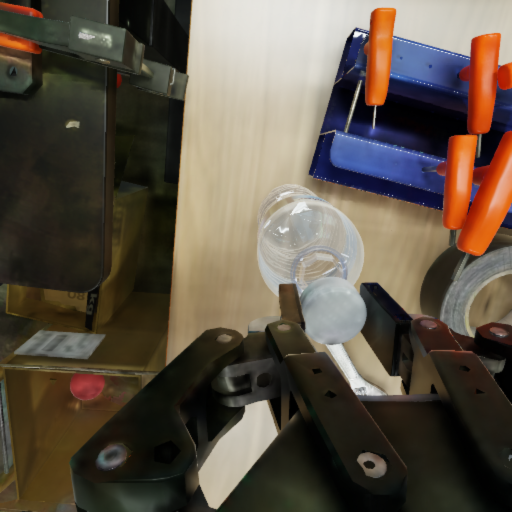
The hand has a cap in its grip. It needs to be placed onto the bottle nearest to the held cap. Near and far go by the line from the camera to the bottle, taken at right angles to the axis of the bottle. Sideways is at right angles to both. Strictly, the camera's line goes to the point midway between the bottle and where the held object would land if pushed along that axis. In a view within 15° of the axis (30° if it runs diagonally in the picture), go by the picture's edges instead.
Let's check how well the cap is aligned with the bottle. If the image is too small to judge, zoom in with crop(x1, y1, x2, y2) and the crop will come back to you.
crop(260, 220, 400, 360)
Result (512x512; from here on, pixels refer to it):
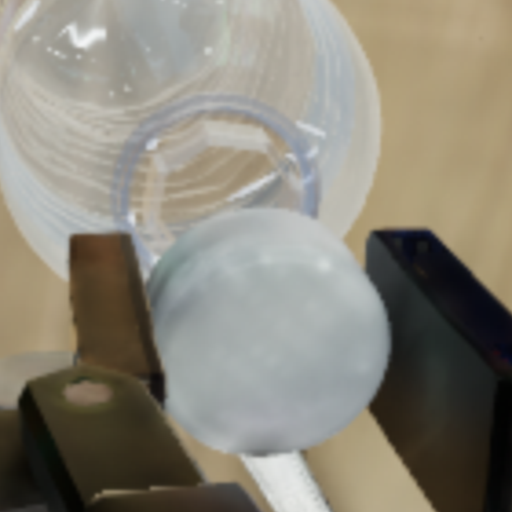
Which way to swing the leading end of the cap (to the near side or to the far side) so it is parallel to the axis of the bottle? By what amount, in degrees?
Far side, 8°
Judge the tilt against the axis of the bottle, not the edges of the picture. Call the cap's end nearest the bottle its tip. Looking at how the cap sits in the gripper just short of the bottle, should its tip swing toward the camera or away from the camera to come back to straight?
Its tip should swing 8° away from the camera.
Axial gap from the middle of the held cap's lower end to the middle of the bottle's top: 29 mm
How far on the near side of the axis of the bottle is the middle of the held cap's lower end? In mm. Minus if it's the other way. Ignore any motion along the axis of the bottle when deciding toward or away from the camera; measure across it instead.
-2
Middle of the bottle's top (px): [225, 211]
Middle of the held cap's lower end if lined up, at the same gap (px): [262, 292]
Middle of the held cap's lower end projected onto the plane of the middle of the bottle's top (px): [216, 227]
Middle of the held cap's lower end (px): [251, 311]
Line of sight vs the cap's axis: 33°
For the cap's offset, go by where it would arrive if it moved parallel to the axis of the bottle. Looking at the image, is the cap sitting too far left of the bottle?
Yes
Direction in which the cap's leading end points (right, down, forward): [-0.03, -0.40, 0.92]
